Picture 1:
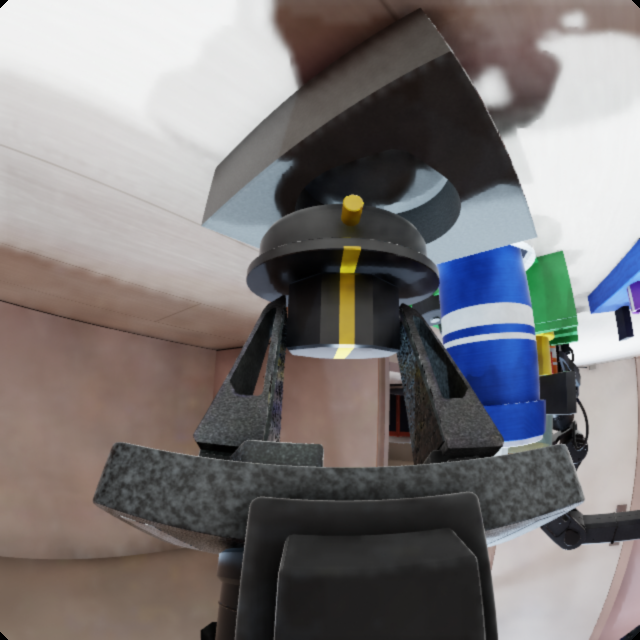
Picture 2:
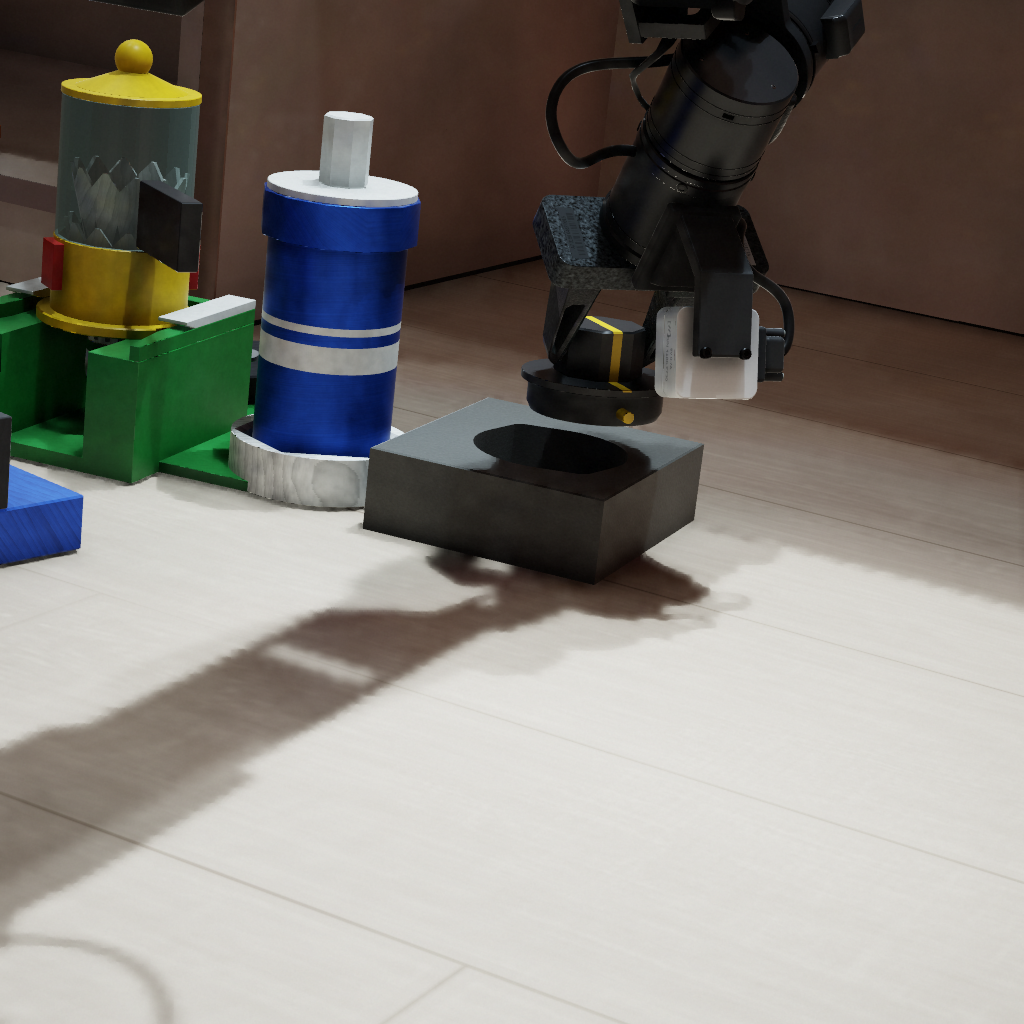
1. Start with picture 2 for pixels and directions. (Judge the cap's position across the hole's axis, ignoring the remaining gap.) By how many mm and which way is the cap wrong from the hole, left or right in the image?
19.6 mm right
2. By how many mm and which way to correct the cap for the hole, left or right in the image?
19.6 mm left
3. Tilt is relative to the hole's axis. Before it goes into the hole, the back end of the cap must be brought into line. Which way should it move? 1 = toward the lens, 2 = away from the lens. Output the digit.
1
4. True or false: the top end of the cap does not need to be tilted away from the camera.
True
